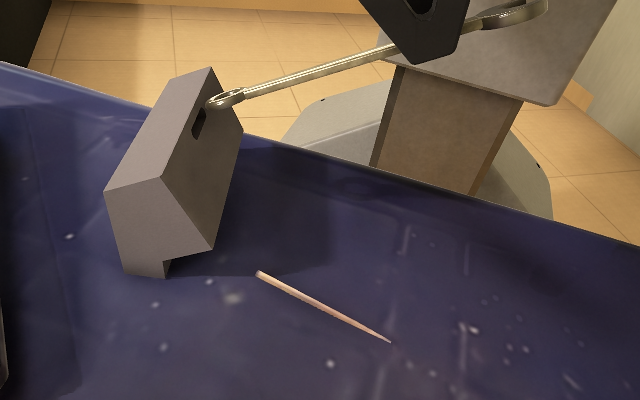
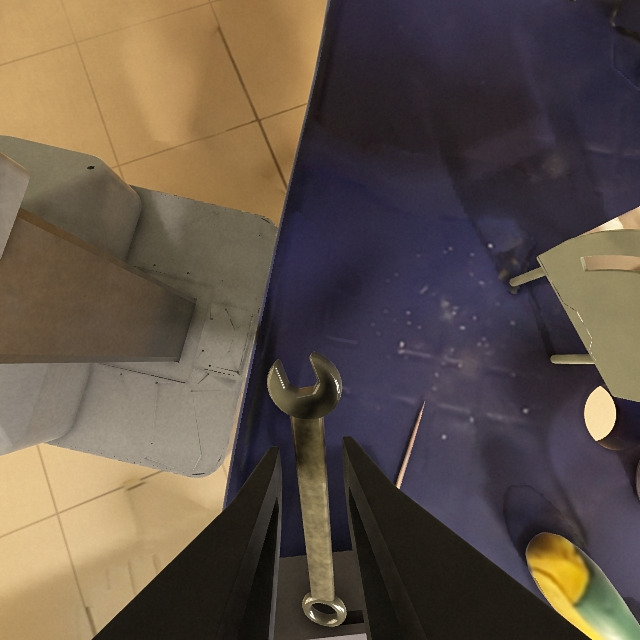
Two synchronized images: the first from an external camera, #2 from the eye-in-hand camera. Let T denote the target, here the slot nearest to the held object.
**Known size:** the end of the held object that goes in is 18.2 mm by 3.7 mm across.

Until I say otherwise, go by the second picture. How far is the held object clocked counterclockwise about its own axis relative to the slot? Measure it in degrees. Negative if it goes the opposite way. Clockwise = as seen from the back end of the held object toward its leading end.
-14.5

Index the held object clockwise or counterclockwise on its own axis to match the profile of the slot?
counterclockwise

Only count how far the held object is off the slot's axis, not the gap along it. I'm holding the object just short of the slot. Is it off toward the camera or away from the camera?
It's off toward the camera.

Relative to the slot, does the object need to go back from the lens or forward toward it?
Back from the lens, 2 mm.

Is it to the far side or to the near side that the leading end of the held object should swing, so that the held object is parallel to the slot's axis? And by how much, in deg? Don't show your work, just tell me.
0.6° to the near side

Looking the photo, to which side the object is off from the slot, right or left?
Left

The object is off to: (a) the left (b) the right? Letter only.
a

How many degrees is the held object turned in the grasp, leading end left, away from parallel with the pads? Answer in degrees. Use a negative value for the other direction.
-1.8

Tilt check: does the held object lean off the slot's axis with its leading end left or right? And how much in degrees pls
0.9° left

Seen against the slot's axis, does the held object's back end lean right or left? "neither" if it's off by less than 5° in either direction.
neither

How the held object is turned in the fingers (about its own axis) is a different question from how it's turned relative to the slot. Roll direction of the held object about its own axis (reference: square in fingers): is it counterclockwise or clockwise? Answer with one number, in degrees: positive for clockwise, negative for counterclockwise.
14.6
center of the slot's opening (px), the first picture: (199, 123)
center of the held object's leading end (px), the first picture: (206, 105)
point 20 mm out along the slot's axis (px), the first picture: (247, 108)
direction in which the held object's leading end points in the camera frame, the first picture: [-0.95, 0.22, 0.23]
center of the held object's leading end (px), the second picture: (325, 622)
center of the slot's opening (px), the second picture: (346, 618)
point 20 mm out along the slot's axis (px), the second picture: (344, 586)
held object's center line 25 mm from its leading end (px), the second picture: (321, 582)
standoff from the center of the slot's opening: 0.002 m
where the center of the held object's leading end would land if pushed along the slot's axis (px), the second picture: (325, 626)
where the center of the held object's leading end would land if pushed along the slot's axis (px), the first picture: (201, 106)

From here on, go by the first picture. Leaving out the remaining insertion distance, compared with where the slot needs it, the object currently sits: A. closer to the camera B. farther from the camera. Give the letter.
B

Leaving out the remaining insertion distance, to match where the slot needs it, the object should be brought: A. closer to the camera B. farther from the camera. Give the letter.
A
